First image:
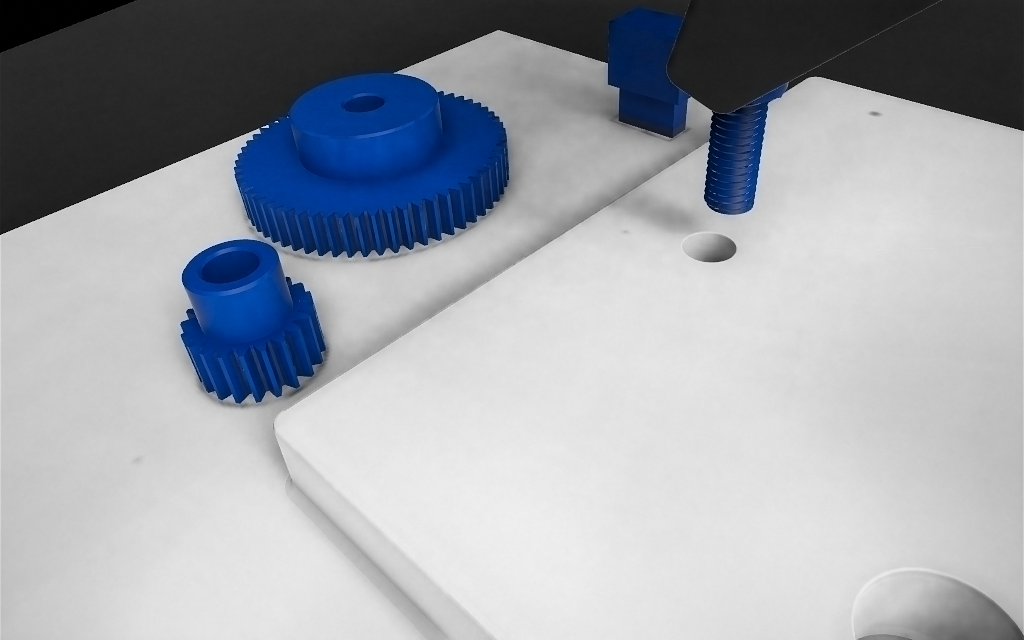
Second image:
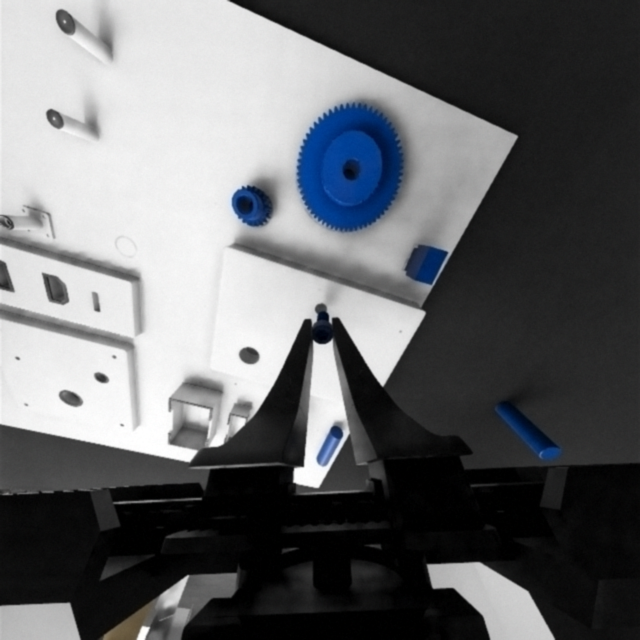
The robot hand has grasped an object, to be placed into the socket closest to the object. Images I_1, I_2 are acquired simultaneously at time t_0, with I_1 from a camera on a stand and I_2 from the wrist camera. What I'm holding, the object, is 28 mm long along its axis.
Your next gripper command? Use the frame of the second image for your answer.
Move the object 2 mm left and 2 mm towards the camera. Then push it straight in.
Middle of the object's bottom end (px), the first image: (728, 201)
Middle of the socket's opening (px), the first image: (709, 246)
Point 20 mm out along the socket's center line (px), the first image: (721, 141)
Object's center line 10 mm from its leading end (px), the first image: (735, 147)
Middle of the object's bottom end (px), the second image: (323, 316)
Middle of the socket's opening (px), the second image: (321, 309)
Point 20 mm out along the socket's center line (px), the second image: (320, 320)
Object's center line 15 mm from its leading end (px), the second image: (322, 325)
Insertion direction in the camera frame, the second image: [0.01, -0.41, 0.91]
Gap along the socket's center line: 9 mm
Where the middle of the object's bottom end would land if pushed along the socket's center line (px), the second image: (323, 311)
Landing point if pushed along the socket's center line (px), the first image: (722, 243)
